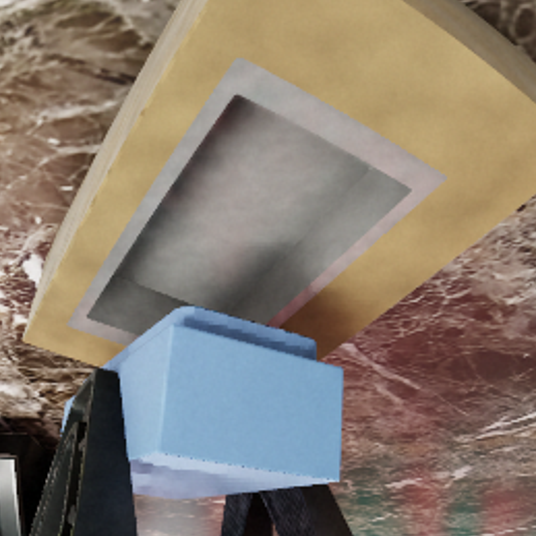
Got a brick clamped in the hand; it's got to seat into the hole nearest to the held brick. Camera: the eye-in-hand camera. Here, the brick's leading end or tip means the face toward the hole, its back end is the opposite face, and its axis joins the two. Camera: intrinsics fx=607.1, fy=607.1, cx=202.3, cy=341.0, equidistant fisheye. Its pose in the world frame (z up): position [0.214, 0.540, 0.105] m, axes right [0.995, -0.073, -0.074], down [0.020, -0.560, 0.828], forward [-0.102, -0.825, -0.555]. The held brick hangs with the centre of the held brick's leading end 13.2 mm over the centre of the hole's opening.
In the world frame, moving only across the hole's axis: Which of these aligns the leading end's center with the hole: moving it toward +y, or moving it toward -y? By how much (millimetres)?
+y, 16.6 mm
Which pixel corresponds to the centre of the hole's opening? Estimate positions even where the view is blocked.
[226, 260]
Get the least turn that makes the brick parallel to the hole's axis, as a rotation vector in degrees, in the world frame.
[-14, 2, 0]
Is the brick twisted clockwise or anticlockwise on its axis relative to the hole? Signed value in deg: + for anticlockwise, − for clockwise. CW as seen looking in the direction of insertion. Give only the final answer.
+0.3
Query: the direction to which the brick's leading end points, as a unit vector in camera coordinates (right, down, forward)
[0.09, -0.94, 0.34]
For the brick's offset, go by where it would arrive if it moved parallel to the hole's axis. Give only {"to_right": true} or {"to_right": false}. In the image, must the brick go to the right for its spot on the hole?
{"to_right": true}
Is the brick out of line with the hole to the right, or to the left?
left
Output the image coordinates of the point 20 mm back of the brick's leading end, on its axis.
[172, 464]
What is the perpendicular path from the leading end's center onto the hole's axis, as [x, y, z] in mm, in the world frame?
[8.9, 16.6, 0.0]
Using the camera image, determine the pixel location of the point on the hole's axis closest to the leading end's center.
[223, 316]
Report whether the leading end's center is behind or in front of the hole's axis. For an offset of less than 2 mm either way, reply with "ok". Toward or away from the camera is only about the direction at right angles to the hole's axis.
Behind
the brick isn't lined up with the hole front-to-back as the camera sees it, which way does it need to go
forward, toward the camera
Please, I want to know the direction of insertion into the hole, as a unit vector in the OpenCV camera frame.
[0.07, -0.83, 0.56]
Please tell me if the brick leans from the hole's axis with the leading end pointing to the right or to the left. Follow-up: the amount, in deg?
Right, 0.3 deg
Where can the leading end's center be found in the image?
[182, 365]
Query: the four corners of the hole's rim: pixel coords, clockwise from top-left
[235, 92], [413, 190], [220, 364], [85, 317]
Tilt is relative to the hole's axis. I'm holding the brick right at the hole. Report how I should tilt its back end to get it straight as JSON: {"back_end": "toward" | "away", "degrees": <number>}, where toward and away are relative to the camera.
{"back_end": "toward", "degrees": 13.8}
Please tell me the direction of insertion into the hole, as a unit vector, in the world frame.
[0.00, 0.00, -1.00]
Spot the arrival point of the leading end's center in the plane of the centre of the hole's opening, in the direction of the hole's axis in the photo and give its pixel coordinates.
[188, 312]
